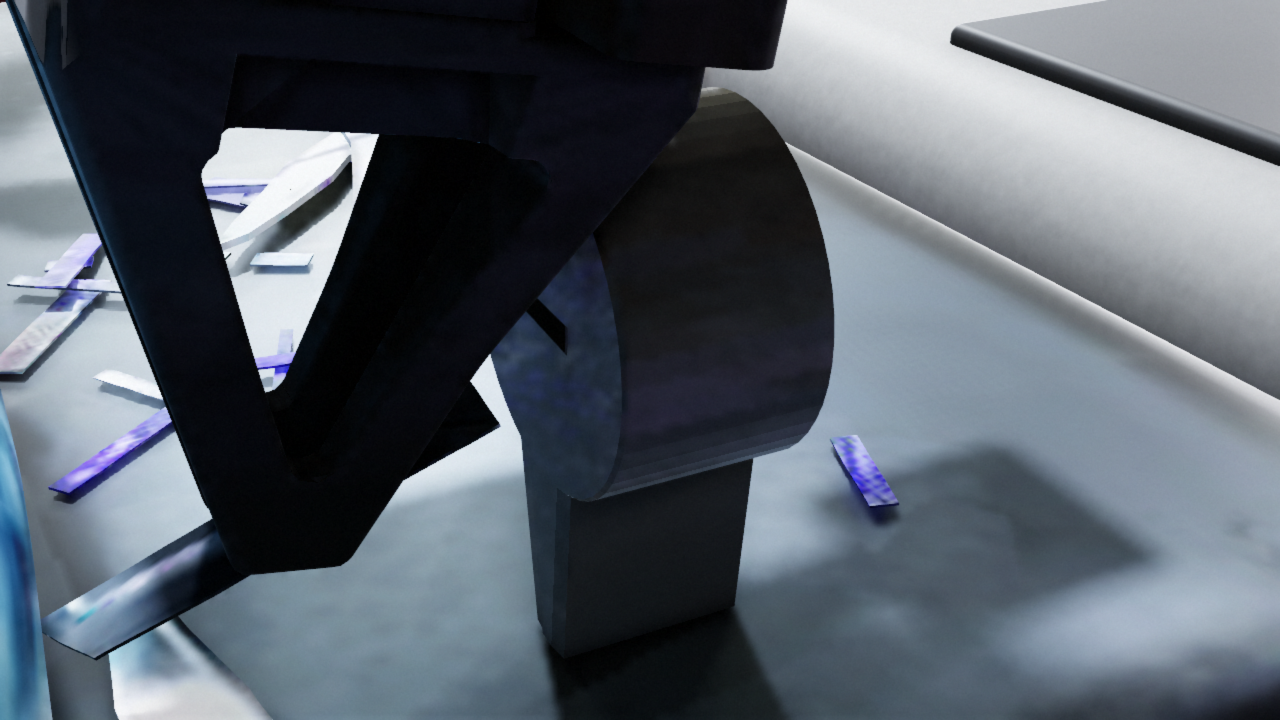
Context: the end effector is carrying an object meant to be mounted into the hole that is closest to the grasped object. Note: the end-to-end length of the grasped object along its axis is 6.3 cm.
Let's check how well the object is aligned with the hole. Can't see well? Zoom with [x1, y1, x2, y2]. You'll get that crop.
[90, 130, 680, 720]
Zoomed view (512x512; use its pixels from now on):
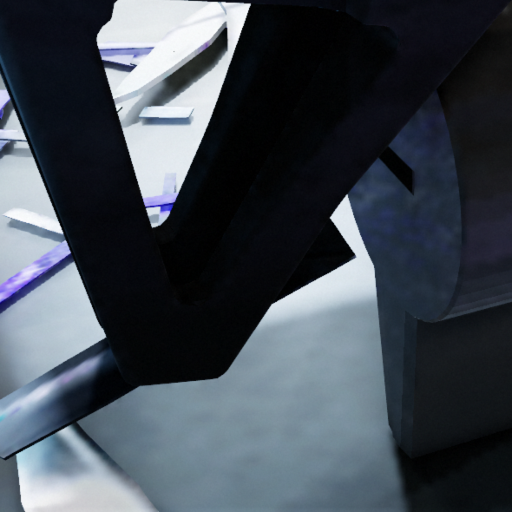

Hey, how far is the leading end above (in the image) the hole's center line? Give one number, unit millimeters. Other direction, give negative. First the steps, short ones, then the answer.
Leading end at x=340, y=232, hole at x=390, y=158
Gap along the axis ≈ 8.7 mm
Pushed straight in, it lands at x=393, y=220
Its miss has a component of 60.9 px down in the image
Scale that way ≈ 6.55 px/mm
Offset = 60.9 / 6.55 = 9.3 mm
Answer: -9.3

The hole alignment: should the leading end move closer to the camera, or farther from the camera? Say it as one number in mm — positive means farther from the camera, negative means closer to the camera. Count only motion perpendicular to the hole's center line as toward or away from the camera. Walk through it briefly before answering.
Leading end at x=340, y=232, hole at x=390, y=158
Gap along the axis ≈ 8.7 mm
Pushed straight in, it lands at x=393, y=220
Its miss has a component of 9.7 px farther from the camera
Scale that way ≈ 2.18 px/mm
Offset = 9.7 / 2.18 = 4.4 mm
Answer: -4.4

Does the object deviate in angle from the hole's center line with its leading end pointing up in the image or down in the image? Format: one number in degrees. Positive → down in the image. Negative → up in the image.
-17

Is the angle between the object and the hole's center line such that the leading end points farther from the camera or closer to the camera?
Closer
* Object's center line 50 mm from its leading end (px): x=40, y=406
